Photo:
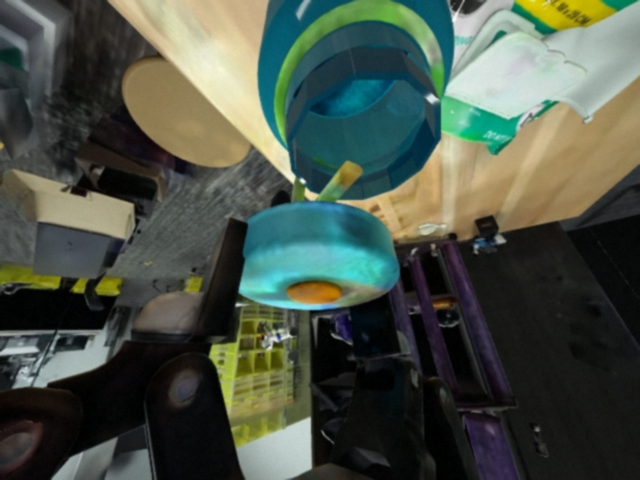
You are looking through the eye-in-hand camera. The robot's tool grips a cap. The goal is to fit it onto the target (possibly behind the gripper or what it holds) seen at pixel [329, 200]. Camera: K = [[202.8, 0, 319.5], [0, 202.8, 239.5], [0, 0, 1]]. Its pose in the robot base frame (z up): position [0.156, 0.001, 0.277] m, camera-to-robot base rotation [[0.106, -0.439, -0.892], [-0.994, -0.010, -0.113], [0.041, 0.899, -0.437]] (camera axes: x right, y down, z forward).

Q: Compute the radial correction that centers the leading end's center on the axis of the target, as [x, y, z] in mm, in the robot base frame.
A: [2.3, -8.6, 0.0]
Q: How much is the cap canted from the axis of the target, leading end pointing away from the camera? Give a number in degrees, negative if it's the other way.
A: +8
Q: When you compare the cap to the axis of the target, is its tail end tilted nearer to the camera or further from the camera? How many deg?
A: 8° nearer
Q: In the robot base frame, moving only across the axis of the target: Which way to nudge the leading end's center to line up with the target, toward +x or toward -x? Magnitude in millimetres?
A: 2.3 mm +x
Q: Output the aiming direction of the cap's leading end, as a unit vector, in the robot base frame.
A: [-0.14, -0.02, -0.99]
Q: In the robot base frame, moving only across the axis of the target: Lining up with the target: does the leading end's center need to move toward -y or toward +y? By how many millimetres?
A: 8.6 mm -y
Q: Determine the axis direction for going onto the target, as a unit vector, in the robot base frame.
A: [0.00, 0.00, -1.00]
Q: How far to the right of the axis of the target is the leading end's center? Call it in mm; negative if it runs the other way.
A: -8.8
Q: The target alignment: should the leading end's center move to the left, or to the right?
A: Right
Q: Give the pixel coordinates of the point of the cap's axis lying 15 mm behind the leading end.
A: (314, 283)
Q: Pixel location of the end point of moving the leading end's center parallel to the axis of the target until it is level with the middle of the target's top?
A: (312, 202)
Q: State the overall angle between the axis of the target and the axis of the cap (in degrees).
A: 8
